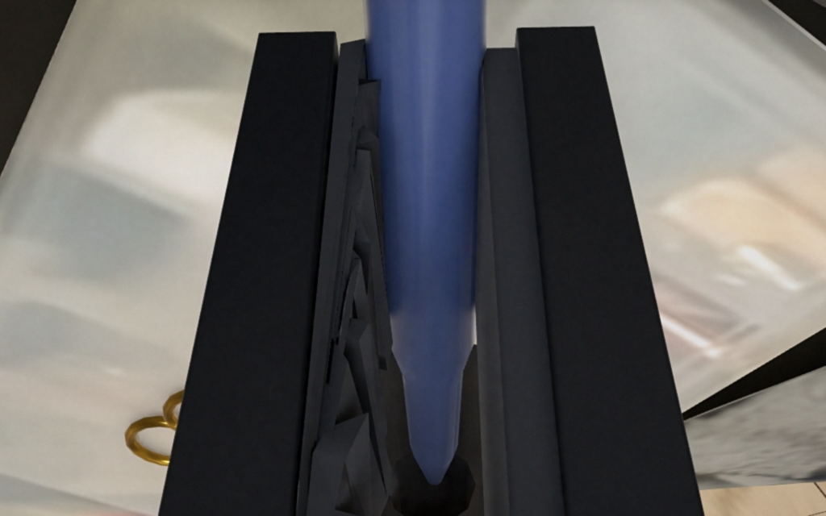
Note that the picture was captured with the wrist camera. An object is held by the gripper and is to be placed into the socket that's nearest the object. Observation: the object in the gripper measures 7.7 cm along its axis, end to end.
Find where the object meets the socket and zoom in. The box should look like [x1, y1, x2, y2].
[350, 236, 630, 516]
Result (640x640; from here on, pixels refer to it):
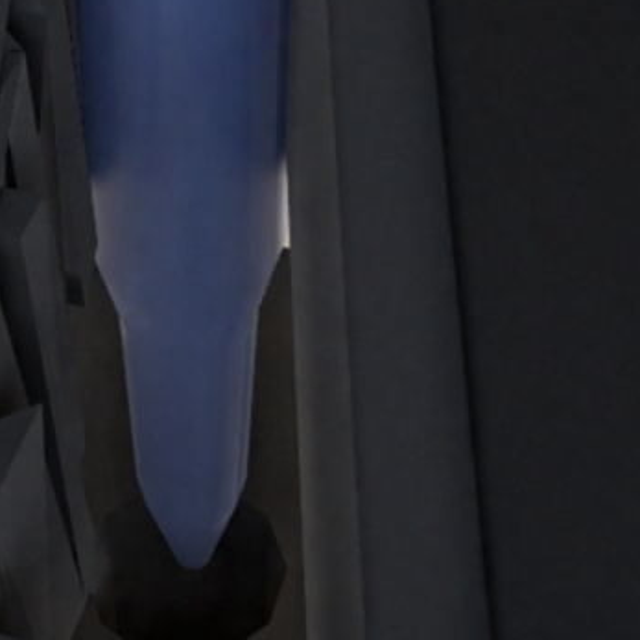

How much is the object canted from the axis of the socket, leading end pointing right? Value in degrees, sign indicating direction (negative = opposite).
-1

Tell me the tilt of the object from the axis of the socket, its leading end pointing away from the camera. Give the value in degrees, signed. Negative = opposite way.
-5

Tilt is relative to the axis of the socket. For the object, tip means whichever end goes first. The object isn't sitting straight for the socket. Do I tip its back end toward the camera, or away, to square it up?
Toward

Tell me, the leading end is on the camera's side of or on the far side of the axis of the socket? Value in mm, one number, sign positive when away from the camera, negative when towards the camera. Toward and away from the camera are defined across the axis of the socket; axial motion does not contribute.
-0.2

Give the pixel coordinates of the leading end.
[193, 554]

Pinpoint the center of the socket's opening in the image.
[185, 568]

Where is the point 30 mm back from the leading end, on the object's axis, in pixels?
[186, 186]

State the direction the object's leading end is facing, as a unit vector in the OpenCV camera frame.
[0.03, 0.75, 0.66]

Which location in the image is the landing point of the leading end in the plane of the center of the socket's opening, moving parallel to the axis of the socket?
[193, 571]
